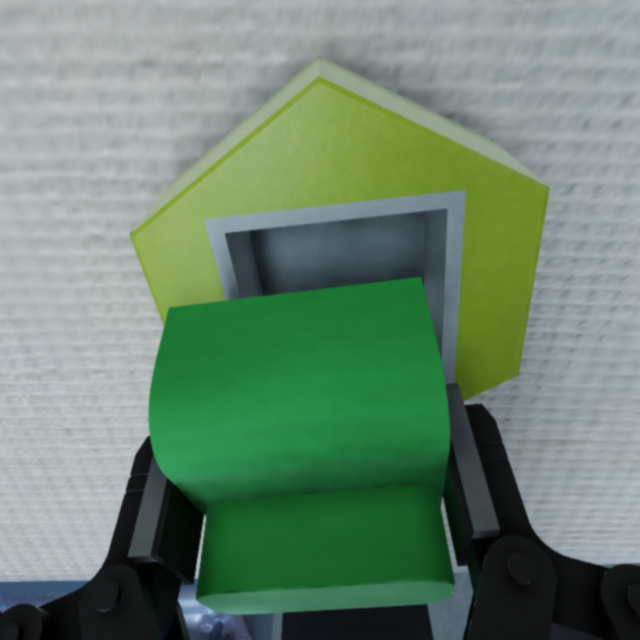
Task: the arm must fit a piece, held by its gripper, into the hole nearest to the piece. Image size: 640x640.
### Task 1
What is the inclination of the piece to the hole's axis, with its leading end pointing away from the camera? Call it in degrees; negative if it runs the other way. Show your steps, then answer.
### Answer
Leading end at [312, 365]
50 mm back along its center line: [315, 549]
If it were straight, that would be at [309, 524]
The difference has a component of 32.7 px further from the camera
At about 2.6 px/mm, that's 32.7 / 2.6 = 12.6 mm
Its back end leans asin(12.6 / 50) = 15° that way, so its leading end points nearer to the camera
=> -15
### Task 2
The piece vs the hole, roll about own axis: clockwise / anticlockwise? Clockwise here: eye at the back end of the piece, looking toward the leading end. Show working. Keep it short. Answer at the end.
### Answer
Across its leading end, its midline runs from [209, 376] to [419, 354]
Matched to the hole, that would run from [208, 374] to [419, 356]
So it's rolled about 2° anticlockwise
=> Anticlockwise
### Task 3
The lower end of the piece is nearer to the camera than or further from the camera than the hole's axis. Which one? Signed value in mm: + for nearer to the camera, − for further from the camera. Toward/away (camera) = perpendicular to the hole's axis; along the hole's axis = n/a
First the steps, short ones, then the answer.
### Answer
Leading end at [312, 365], hole at [344, 313]
Gap along the axis ≈ 22.6 mm
Pushed straight in, it lands at [313, 321]
Its miss has a component of 7.3 px further from the camera
Scale that way ≈ 2.48 px/mm
Offset = 7.3 / 2.48 = 2.9 mm
=> -2.9
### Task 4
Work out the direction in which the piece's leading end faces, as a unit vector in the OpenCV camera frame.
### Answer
[-0.03, -0.76, 0.65]
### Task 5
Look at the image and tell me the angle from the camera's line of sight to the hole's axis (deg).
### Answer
34
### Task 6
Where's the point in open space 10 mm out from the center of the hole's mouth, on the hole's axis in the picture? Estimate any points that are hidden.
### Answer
[345, 331]
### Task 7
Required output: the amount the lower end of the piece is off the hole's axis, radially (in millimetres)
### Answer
10.8
